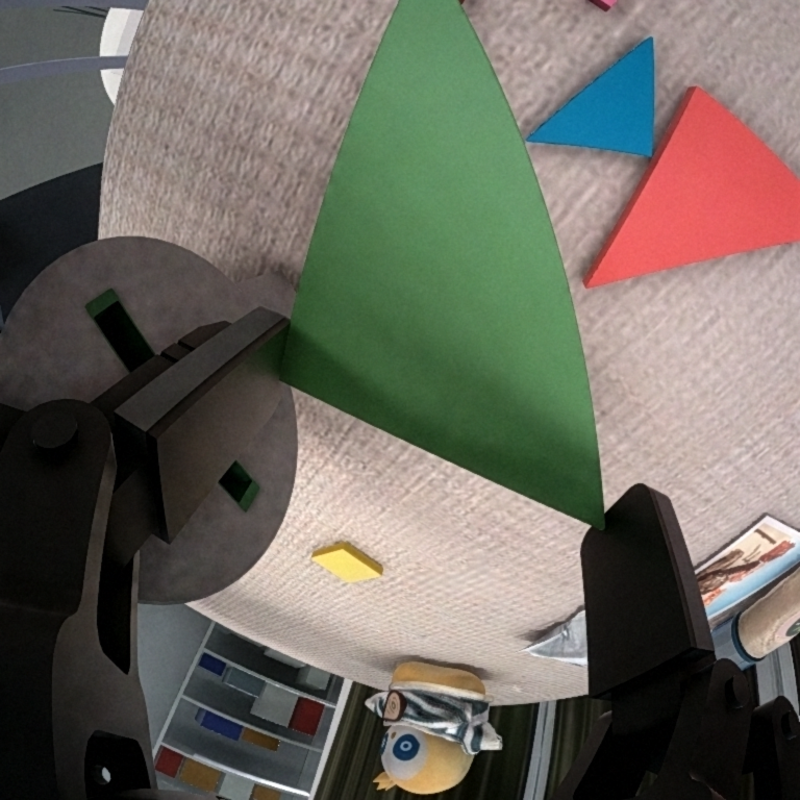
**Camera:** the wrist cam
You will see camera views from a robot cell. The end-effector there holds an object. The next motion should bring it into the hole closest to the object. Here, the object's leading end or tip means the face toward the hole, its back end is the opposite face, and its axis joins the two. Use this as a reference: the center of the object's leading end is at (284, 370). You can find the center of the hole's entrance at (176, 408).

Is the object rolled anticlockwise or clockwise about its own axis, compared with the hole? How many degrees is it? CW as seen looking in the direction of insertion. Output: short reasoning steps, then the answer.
Across its leading end, its midline runs from (280, 363) to (289, 378)
Matched to the hole, that would run from (279, 363) to (289, 377)
So it's rolled about 2° clockwise
=> 2 deg clockwise
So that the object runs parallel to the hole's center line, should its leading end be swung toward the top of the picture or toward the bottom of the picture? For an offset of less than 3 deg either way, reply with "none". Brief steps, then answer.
Leading end at (284, 370)
50 mm back along its center line: (561, 295)
If it were straight, that would be at (559, 287)
The difference has a component of 7.8 px toward the bottom of the picture
At about 7.1 px/mm, that's 7.8 / 7.1 = 1.1 mm
Its back end leans asin(1.1 / 50) = 1° that way, so its leading end points toward the top of the picture
=> none
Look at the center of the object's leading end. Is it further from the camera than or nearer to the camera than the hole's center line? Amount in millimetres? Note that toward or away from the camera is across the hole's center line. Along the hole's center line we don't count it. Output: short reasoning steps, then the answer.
Leading end at (284, 370), hole at (176, 408)
Gap along the axis ≈ 34.3 mm
Pushed straight in, it lands at (185, 406)
Its miss has a component of 9.4 px further from the camera
Scale that way ≈ 3.29 px/mm
Offset = 9.4 / 3.29 = 2.9 mm
=> 2.9 mm further
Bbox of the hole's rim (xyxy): [93, 300, 252, 503]
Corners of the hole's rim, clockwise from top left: (93, 317), (117, 300), (252, 480), (238, 503)
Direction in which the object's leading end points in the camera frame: [-0.89, 0.18, 0.42]
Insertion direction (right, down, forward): [-0.88, 0.21, 0.42]
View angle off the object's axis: 50 deg
